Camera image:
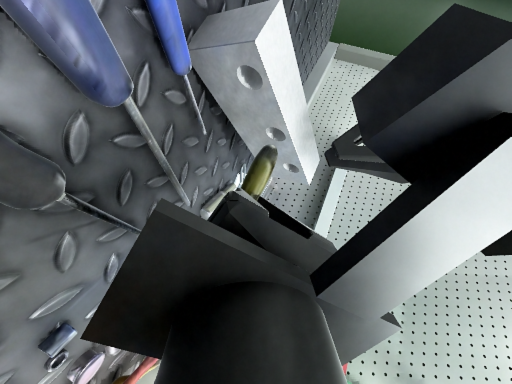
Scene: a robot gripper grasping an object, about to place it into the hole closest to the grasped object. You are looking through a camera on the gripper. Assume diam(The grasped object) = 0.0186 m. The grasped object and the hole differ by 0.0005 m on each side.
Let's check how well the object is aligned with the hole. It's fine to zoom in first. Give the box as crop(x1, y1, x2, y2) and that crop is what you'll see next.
crop(190, 90, 310, 210)
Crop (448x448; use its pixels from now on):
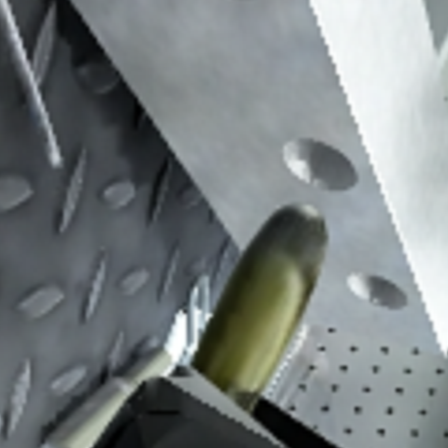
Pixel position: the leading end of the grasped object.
(304, 215)
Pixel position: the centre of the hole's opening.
(319, 165)
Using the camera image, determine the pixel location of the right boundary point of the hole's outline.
(355, 183)
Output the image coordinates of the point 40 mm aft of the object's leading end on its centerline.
(233, 364)
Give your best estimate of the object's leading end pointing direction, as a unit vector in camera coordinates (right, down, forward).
[0.41, -0.87, 0.29]
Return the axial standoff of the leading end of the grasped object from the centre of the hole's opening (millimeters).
16.9 mm
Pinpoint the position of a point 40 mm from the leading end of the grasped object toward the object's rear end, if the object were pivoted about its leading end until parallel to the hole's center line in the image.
(232, 365)
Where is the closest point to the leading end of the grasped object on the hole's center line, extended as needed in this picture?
(292, 222)
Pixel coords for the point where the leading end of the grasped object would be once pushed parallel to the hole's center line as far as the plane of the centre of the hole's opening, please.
(333, 157)
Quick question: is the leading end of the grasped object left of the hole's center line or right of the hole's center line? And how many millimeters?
right, 2.0 mm
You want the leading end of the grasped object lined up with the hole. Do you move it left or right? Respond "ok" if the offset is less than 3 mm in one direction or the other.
ok
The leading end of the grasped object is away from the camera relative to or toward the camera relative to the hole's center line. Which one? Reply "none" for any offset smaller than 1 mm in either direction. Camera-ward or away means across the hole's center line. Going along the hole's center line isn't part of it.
toward
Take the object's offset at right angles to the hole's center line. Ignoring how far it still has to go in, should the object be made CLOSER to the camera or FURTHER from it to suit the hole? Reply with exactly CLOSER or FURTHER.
FURTHER
